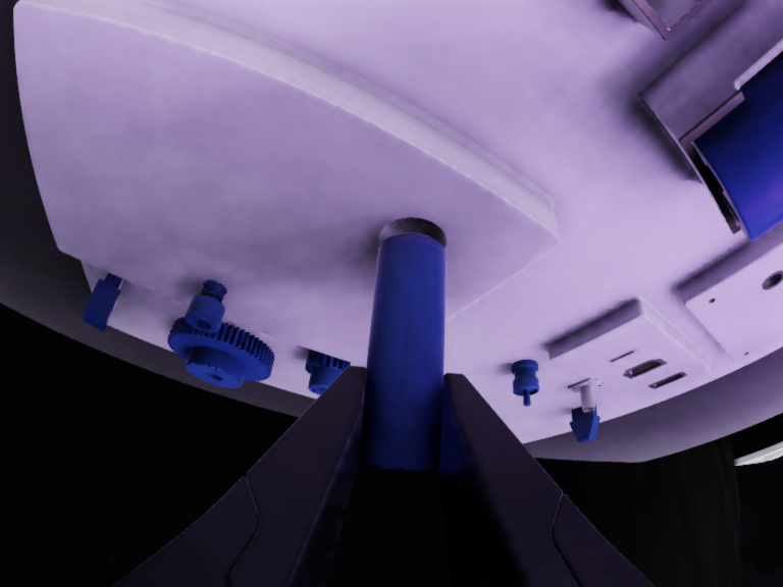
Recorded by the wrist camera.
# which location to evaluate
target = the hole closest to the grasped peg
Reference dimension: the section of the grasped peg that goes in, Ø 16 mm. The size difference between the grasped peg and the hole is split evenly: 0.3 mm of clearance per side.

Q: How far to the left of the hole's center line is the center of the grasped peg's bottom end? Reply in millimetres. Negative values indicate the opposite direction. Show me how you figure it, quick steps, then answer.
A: Leading end at (412, 251), hole at (412, 241)
Gap along the axis ≈ 5.1 mm
Pushed straight in, it lands at (413, 235)
Its miss has a component of 0.1 px to the right
Scale that way ≈ 4.0 px/mm
Offset = 0.1 / 4.0 = 0.0 mm
Answer: 0.0
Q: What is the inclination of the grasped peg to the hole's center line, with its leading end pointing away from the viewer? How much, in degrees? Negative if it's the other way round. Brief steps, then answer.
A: If it were straight, the grasped peg would be seen about 49° from end-on
It's seen about 57° from end-on
Its back end leans 57 - 49 = 8° away from the viewer, so its leading end points toward the viewer
Answer: -8
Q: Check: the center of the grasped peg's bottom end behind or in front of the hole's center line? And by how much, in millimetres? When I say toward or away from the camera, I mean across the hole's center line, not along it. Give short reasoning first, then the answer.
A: Leading end at (412, 251), hole at (412, 241)
Gap along the axis ≈ 5.1 mm
Pushed straight in, it lands at (413, 235)
Its miss has a component of 6.4 px toward the viewer
Scale that way ≈ 2.71 px/mm
Offset = 6.4 / 2.71 = 2.4 mm
Answer: In front, 2.4 mm
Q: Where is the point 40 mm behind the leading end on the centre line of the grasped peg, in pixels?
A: (400, 422)
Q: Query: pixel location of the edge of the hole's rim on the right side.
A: (445, 244)
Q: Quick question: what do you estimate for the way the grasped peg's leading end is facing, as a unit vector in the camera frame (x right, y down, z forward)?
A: [0.08, -0.89, 0.44]
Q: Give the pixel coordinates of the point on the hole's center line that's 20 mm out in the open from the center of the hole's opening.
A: (407, 309)
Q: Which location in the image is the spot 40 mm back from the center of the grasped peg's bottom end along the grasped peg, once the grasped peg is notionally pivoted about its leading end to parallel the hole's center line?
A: (399, 417)
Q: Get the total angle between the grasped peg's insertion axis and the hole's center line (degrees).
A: 8 deg
